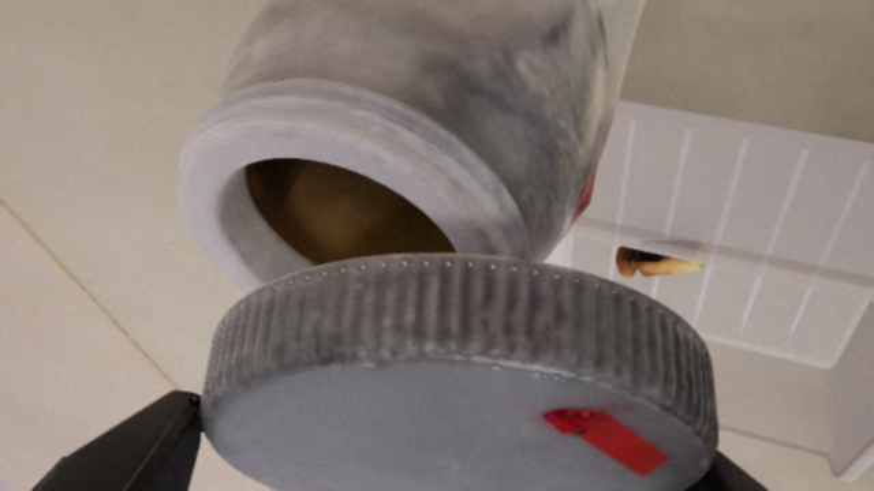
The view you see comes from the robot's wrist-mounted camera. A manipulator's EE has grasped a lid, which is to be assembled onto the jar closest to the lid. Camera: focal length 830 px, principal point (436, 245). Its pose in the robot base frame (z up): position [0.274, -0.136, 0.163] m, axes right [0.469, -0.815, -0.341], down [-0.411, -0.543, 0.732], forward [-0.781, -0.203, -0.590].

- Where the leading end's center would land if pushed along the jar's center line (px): (493, 288)
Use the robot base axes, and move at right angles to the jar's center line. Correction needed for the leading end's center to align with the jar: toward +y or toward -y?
+y
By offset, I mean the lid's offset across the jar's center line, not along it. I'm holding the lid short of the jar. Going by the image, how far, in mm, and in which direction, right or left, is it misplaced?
18 mm, right
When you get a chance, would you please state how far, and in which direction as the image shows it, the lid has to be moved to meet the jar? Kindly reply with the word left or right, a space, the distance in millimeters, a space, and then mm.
left 18 mm
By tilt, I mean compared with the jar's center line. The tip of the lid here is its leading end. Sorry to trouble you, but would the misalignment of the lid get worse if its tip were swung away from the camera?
No
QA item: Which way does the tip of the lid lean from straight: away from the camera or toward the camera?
The tip leans 2.1° toward the camera.
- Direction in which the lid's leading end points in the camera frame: [0.06, -0.85, 0.53]
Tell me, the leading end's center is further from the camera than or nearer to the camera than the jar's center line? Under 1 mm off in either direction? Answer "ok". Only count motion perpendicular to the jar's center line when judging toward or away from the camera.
Nearer
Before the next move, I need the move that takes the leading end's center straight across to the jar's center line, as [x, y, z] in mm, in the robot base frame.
[-13.1, 15.5, 0.0]
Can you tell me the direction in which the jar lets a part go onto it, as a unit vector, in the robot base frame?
[0.00, 0.00, -1.00]
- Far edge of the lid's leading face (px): (403, 448)
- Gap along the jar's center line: 12 mm
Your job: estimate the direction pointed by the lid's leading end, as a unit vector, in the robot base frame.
[-0.04, 0.30, -0.95]
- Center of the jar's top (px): (335, 260)
